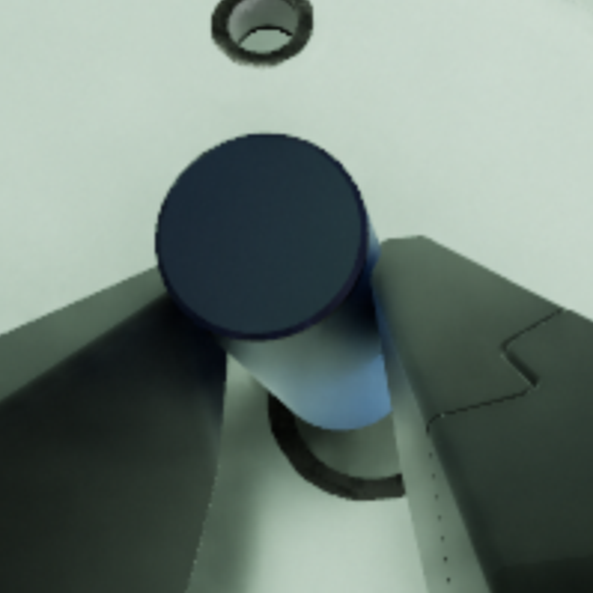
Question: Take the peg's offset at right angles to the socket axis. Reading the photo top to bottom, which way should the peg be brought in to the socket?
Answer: Toward the bottom

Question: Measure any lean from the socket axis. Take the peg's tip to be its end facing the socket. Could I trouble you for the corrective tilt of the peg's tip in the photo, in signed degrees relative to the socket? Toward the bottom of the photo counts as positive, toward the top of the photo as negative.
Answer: +4°

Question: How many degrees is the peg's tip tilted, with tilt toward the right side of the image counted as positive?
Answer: 6°

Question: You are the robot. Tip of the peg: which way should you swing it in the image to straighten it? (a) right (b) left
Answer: b

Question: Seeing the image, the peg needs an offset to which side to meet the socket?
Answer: The right
